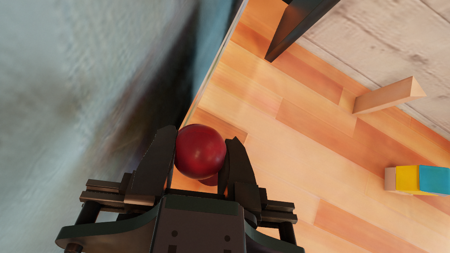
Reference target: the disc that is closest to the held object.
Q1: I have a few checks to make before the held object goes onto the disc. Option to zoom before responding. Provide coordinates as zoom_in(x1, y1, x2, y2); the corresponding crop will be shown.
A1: zoom_in(120, 50, 280, 210)
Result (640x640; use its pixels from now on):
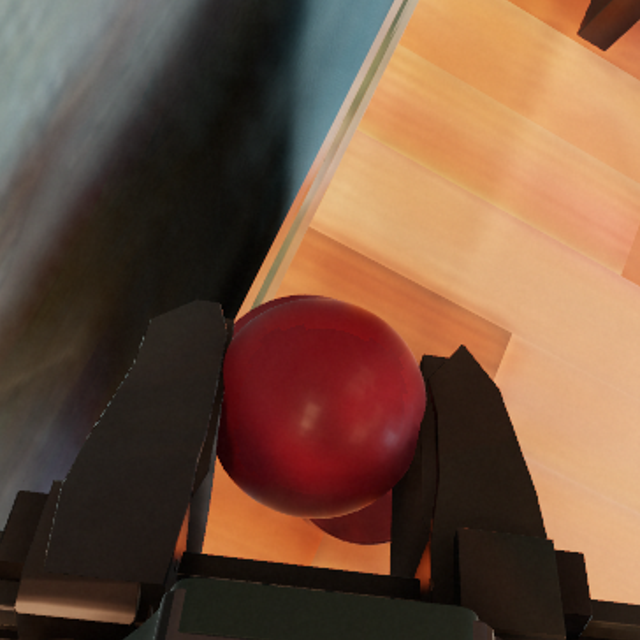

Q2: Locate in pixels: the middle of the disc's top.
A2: (371, 456)

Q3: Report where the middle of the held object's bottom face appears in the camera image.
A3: (305, 394)

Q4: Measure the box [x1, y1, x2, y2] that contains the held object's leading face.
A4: [203, 294, 403, 494]

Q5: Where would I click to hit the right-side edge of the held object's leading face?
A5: (403, 398)

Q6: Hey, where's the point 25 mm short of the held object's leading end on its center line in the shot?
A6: (310, 399)

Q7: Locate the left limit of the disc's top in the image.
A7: (285, 455)

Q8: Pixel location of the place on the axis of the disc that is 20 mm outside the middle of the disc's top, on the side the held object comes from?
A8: (397, 451)

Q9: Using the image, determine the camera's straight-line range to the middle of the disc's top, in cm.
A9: 23.6 cm

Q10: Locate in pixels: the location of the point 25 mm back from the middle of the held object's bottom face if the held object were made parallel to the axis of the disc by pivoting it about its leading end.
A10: (336, 377)

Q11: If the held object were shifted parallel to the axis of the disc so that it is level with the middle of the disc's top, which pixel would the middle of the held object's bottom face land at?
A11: (272, 411)

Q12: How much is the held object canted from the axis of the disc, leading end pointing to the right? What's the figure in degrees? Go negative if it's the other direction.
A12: +10

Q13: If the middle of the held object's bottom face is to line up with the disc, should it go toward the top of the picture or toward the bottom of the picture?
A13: down

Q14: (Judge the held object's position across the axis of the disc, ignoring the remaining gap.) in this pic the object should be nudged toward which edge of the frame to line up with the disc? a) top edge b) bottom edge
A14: b

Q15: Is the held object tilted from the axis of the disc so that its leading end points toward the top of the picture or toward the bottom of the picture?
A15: up

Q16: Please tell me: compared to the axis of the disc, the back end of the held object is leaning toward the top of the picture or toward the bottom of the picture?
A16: down
